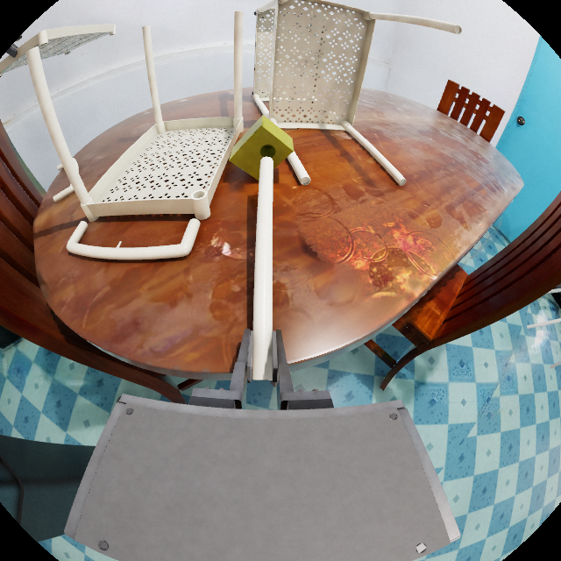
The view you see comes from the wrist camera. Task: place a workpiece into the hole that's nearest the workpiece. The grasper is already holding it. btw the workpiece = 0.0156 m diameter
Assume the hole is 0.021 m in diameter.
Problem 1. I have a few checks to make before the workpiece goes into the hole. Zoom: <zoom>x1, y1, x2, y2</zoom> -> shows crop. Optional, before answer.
<zoom>210, 110, 310, 210</zoom>
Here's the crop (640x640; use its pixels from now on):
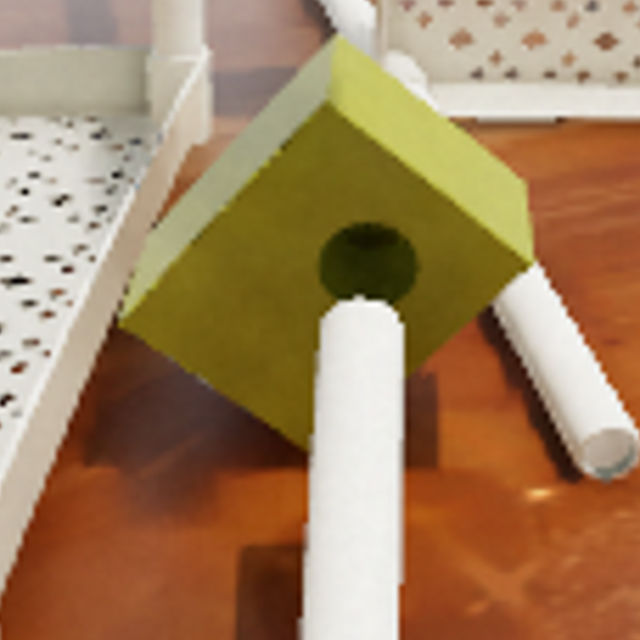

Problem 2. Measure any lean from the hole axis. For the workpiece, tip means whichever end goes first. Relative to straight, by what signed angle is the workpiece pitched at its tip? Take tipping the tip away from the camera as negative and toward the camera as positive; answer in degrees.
+10°

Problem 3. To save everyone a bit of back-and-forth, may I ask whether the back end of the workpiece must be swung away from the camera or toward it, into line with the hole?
Toward

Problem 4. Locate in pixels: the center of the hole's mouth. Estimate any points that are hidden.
x=368, y=266

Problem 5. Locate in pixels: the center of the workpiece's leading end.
x=361, y=329

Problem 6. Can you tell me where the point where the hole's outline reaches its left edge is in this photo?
x=317, y=264

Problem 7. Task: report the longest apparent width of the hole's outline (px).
102

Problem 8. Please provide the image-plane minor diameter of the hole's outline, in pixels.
86

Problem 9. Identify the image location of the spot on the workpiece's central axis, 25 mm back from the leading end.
x=358, y=411

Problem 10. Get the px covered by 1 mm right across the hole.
4.8

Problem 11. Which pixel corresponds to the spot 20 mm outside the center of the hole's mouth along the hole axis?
x=365, y=309

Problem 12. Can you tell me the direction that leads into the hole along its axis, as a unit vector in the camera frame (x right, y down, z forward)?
[-0.01, -0.83, 0.56]

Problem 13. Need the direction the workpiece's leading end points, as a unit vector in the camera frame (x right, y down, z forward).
[-0.01, -0.91, 0.40]

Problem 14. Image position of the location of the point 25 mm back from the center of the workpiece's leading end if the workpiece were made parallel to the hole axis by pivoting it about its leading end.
x=356, y=392

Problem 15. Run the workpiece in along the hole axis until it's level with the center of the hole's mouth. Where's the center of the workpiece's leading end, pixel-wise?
x=366, y=266
